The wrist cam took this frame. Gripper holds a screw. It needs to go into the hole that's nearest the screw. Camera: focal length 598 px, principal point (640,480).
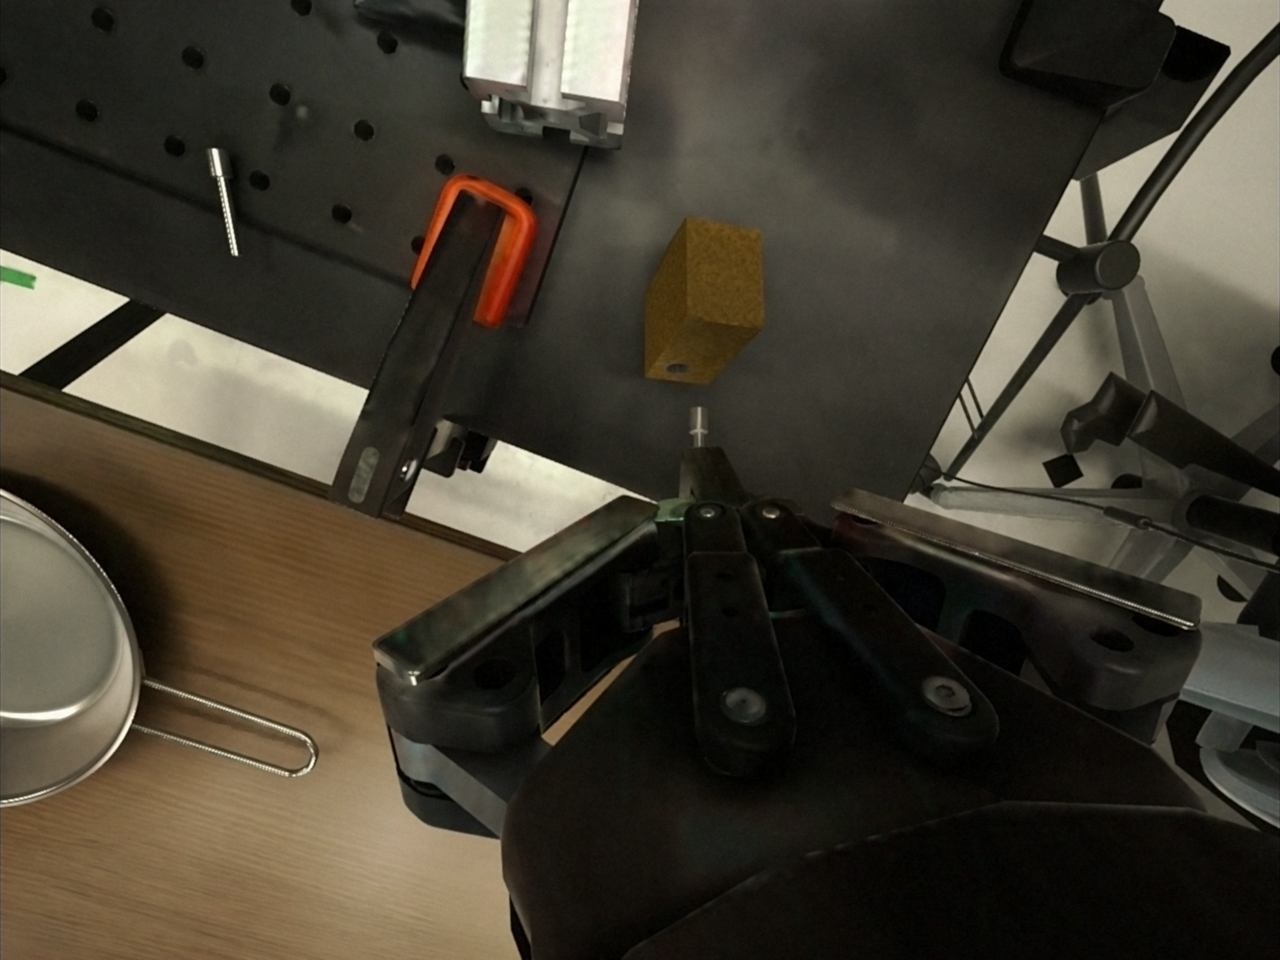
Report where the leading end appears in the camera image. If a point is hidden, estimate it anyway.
(698,409)
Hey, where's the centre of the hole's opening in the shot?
(677,368)
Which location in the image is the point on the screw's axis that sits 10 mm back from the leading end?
(698,441)
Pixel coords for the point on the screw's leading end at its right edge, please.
(707,409)
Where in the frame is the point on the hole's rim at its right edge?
(689,368)
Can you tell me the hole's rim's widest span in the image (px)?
23 px
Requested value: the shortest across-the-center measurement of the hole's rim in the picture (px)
10 px
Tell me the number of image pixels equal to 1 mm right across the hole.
3.3
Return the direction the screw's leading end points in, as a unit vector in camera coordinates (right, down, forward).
[0.00, -0.97, 0.22]
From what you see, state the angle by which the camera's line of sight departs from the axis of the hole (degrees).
66°
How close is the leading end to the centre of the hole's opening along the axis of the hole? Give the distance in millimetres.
12.5 mm
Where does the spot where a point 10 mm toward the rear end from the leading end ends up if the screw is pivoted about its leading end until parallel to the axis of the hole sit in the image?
(698,441)
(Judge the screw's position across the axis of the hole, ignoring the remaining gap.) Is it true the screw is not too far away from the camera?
No
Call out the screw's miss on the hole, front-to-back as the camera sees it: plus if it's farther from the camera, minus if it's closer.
+2.3 mm
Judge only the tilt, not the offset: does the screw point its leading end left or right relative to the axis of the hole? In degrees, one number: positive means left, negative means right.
0
